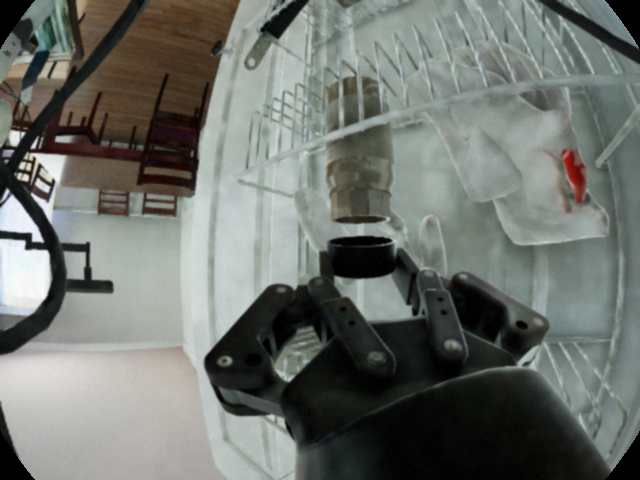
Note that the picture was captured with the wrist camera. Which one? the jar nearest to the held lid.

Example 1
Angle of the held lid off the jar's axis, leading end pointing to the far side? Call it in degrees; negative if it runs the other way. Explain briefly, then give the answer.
If it were straight, the held lid would be seen about 86° from end-on
It's seen about 99° from end-on
Its rear end leans 99 - 86 = 13° to the far side, so its leading end points to the near side
Answer: -13

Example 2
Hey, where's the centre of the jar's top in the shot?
(360, 220)

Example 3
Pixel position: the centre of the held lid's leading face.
(361, 240)

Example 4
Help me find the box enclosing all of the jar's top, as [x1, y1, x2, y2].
[331, 215, 390, 224]

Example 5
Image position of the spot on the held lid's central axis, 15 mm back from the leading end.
(361, 263)

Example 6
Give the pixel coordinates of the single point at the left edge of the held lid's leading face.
(326, 241)

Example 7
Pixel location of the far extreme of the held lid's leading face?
(361, 235)

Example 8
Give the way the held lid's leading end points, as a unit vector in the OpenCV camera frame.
[-0.04, -0.99, -0.15]

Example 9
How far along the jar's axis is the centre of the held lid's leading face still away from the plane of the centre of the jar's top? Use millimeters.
13.4 mm

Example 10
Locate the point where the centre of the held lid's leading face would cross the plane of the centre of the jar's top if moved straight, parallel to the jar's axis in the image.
(360, 219)

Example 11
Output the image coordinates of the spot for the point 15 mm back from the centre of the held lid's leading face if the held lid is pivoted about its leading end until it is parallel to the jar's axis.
(361, 264)
